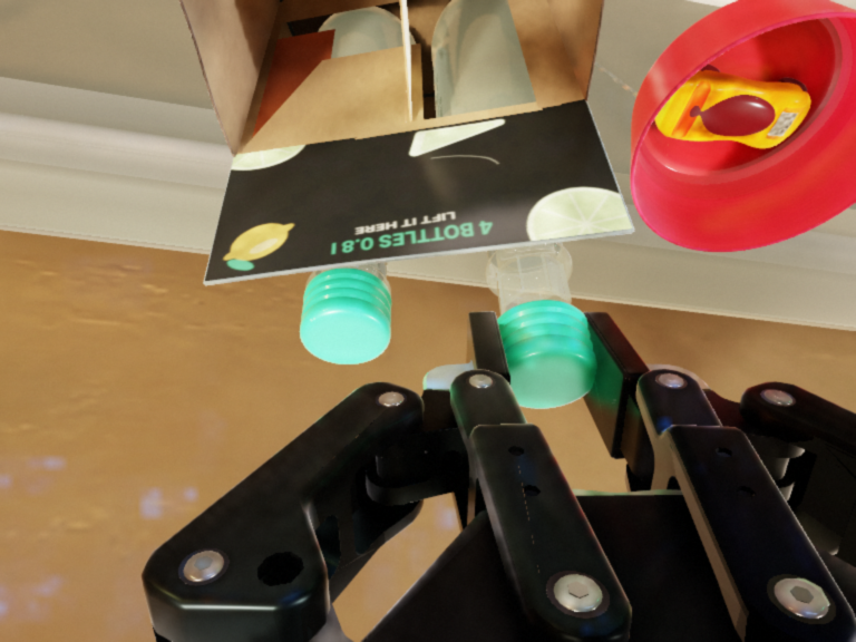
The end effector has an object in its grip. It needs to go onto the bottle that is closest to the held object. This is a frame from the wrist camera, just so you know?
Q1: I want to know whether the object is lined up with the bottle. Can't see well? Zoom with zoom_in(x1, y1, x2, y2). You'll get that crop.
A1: zoom_in(460, 220, 650, 410)
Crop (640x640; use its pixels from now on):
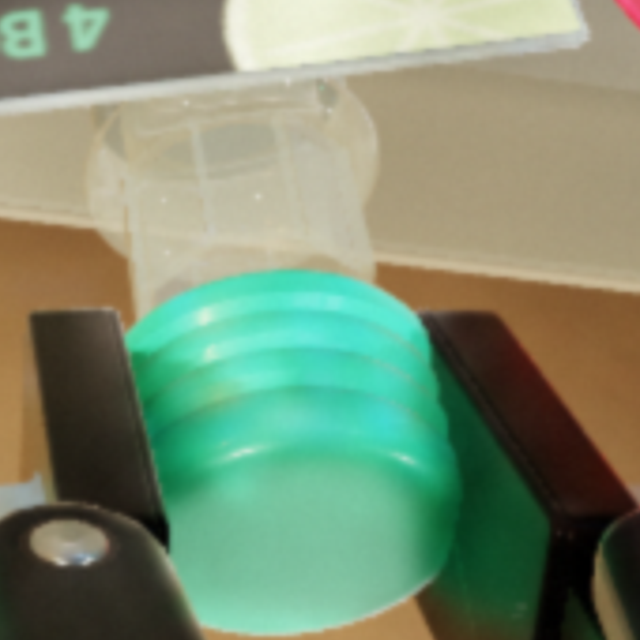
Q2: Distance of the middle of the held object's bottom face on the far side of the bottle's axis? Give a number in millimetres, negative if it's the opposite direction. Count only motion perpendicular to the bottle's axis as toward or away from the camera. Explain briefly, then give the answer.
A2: Leading end at (264, 373), bottle at (255, 309)
Gap along the axis ≈ 9.6 mm
Pushed straight on, it lands at (248, 283)
Its miss has a component of 27.0 px closer to the camera
Scale that way ≈ 7.87 px/mm
Offset = 27.0 / 7.87 = 3.4 mm
=> -3.4
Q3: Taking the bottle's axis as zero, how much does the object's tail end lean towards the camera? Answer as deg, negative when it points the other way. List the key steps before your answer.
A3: If it were straight, the object would be seen about 52° from end-on
It's seen about 51° from end-on
Its tail end leans 52 - 51 = 1° closer to the camera, so its leading end points farther from the camera
=> 1
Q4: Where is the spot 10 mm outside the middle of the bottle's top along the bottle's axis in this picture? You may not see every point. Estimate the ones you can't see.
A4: (272, 403)
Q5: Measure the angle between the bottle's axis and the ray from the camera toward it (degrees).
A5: 50
